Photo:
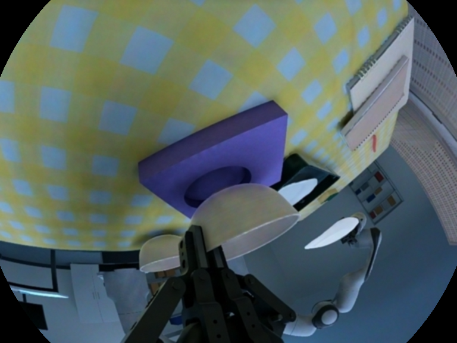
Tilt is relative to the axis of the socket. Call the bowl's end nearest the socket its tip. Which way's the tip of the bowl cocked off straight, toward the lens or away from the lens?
Away
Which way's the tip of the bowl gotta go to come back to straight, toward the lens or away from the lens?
Toward
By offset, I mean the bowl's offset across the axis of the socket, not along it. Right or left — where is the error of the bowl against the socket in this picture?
Right
